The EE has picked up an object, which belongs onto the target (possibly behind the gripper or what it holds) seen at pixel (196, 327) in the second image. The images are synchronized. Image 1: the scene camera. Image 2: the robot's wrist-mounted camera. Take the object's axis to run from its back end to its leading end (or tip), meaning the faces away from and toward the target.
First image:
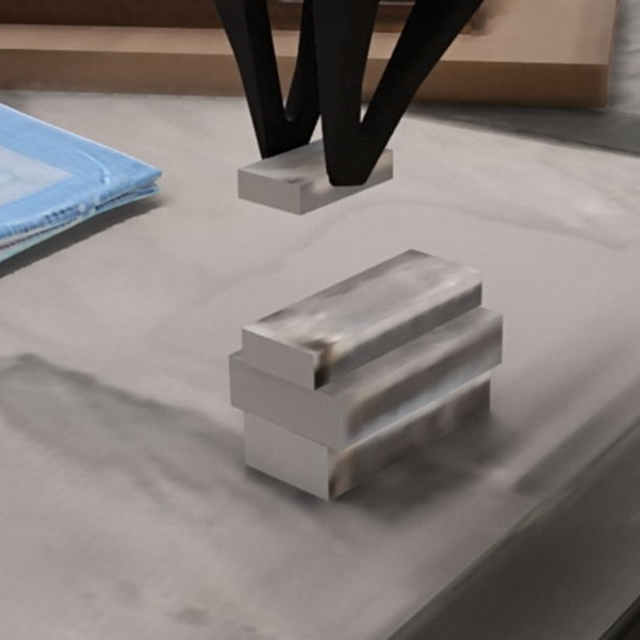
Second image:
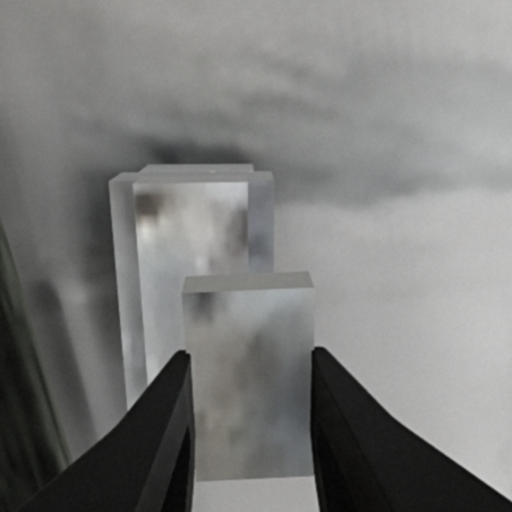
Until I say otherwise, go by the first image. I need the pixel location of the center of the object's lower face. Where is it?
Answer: (316, 188)
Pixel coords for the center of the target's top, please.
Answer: (365, 298)
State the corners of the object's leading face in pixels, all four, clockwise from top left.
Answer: (238, 198), (331, 162), (393, 178), (300, 215)
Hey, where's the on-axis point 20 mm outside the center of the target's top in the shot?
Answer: (364, 238)
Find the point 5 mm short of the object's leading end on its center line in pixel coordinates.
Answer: (316, 172)
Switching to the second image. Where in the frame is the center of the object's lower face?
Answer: (250, 368)
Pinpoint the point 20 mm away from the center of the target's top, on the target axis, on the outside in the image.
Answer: (189, 360)
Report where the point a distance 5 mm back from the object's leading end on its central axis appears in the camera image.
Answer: (251, 380)
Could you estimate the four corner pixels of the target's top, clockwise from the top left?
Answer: (131, 182), (248, 181), (251, 450), (152, 452)
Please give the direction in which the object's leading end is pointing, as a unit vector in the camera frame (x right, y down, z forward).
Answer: [-0.03, -0.33, 0.94]
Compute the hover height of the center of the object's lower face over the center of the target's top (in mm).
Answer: 34 mm
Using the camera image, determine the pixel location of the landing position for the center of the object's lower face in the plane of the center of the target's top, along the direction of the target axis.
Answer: (249, 308)
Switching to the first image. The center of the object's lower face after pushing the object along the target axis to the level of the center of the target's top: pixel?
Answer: (318, 291)
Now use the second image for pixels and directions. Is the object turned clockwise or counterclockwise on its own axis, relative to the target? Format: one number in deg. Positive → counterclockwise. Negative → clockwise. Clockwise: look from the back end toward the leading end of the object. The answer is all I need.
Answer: +1.3
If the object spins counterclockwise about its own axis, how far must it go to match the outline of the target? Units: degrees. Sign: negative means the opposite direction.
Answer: -1.3
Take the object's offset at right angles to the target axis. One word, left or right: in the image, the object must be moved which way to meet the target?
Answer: left
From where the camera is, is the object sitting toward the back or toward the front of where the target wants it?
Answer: front
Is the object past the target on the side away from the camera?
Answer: No
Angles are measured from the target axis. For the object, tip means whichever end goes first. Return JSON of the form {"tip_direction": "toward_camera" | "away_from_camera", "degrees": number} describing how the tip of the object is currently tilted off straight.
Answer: {"tip_direction": "toward_camera", "degrees": 1.5}
